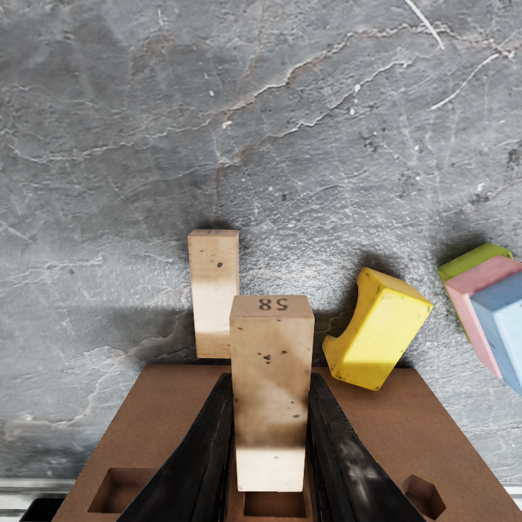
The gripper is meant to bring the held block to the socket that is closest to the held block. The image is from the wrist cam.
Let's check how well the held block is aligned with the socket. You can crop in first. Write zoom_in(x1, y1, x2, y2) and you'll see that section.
zoom_in(140, 202, 460, 522)
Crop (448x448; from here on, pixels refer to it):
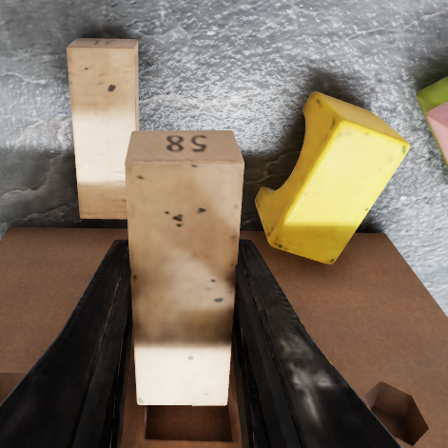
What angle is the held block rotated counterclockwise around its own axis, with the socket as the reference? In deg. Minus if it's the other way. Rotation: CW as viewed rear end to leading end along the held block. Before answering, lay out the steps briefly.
Across its leading end, its midline runs from (138, 377) to (223, 377)
Matched to the socket, that would run from (138, 376) to (223, 377)
So it's rolled about 1° counterclockwise
=> 1
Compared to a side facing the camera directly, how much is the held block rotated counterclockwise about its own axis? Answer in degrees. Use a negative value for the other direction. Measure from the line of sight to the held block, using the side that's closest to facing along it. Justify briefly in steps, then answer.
Across its leading end, its midline runs from (138, 377) to (223, 377)
Square to the camera, that would run from (138, 375) to (223, 379)
So it's rolled about 2° counterclockwise
=> 2
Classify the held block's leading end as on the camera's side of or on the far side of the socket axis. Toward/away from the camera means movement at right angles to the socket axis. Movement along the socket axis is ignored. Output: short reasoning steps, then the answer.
Leading end at (181, 377), socket at (189, 406)
Gap along the axis ≈ 9.9 mm
Pushed straight in, it lands at (180, 400)
Its miss has a component of 5.7 px away from the camera
Scale that way ≈ 3.91 px/mm
Offset = 5.7 / 3.91 = 1.5 mm
=> Far side
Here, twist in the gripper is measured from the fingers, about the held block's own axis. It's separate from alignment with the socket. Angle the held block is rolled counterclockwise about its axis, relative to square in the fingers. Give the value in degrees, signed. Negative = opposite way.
1
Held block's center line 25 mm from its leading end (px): (181, 312)
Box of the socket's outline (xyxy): [143, 375, 238, 442]
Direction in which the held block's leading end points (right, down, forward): [0.00, 0.94, 0.33]
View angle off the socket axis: 29°
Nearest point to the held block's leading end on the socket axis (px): (190, 383)
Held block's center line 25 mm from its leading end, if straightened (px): (183, 313)
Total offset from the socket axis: 3.1 mm
